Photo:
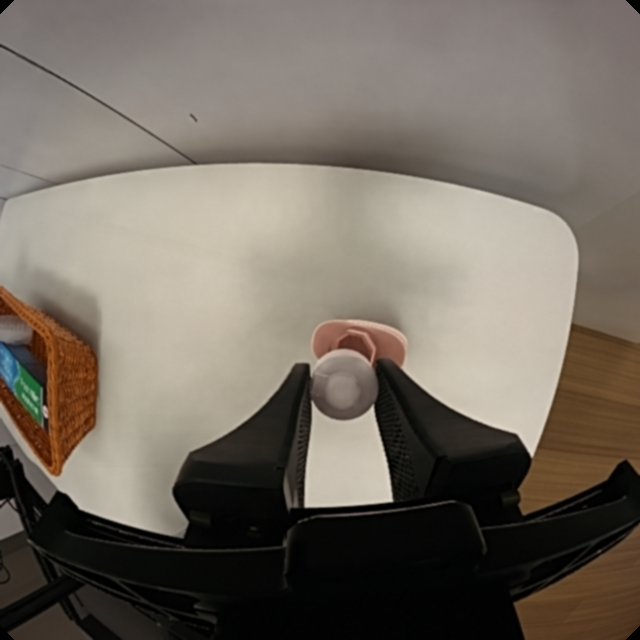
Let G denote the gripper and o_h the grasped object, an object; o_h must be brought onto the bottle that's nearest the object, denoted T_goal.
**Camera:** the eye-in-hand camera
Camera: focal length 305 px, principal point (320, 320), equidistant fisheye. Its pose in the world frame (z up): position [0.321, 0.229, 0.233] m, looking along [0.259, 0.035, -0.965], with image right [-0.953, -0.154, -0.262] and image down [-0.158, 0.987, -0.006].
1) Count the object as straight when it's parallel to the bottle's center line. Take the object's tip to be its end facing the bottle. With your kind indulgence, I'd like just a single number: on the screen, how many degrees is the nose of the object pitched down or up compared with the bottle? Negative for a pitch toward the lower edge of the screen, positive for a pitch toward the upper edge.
+5°

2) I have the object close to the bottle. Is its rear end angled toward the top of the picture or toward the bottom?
Bottom

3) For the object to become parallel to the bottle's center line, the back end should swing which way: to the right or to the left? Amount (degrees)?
Left, 13 degrees

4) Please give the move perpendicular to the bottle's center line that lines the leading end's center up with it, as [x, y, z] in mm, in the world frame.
[-0.2, -10.0, 0.0]

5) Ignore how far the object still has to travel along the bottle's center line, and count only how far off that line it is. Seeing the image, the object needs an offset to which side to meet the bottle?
The right

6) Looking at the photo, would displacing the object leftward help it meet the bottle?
No

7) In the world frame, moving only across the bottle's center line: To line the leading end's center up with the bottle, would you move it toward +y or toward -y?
-y

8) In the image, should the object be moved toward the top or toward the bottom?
Top

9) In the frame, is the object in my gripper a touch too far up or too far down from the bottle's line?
down

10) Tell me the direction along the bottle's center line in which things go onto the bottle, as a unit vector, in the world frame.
[0.00, 0.00, -1.00]

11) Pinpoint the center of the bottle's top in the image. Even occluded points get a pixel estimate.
(349, 353)

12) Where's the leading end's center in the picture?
(343, 379)

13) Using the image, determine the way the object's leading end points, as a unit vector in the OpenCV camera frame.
[0.05, -0.08, 1.00]

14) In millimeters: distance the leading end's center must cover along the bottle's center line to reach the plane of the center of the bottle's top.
Unclear from nearly end-on: about 0 to 10 mm. A side view would help.

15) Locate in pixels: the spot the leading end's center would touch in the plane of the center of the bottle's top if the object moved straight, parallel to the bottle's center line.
(345, 376)
